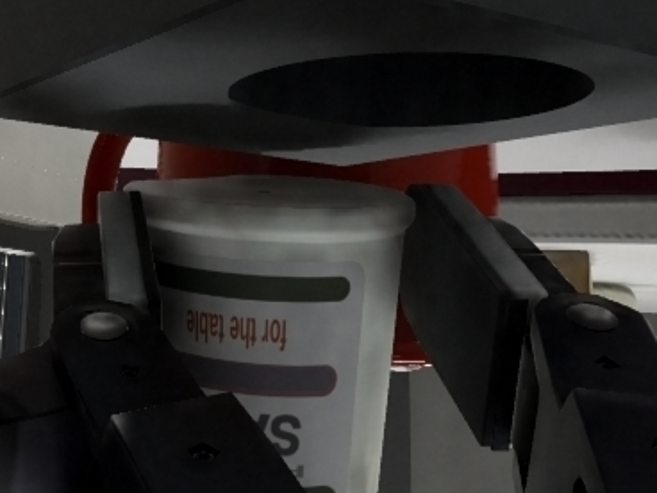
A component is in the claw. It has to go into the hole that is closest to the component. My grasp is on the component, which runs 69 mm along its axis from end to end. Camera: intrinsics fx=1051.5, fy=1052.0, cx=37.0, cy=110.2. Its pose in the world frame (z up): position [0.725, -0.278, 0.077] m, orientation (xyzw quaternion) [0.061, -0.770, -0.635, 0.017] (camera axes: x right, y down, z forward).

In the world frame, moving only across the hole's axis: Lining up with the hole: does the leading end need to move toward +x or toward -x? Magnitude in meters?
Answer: 0.0085 m -x

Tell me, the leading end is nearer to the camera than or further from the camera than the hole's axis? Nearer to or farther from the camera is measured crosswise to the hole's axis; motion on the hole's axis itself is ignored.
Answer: Further

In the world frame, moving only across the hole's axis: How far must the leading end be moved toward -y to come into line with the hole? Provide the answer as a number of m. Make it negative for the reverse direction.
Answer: +0.0296

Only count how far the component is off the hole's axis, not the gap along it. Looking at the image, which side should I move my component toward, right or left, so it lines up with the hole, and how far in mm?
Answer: Right, 18.9 mm

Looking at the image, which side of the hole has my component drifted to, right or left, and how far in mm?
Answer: Left, 18.9 mm

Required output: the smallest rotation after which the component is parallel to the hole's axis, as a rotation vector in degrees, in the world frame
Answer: [14, 4, 0]

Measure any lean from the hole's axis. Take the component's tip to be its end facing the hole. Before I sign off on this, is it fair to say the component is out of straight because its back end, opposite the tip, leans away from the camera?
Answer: Yes

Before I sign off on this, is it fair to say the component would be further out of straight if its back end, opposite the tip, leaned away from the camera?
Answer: Yes

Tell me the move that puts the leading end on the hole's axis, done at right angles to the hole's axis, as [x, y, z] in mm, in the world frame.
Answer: [-8.5, -29.6, 0.0]

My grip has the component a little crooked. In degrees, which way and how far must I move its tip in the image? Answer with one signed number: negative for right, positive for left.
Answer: 2°
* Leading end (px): (265,186)
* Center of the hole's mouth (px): (401,95)
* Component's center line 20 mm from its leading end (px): (261,312)
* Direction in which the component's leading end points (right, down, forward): [0.02, -1.00, -0.06]
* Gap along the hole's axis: 0.0092 m
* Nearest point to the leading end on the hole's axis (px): (402,164)
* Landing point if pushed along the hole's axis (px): (265,128)
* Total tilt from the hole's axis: 15°
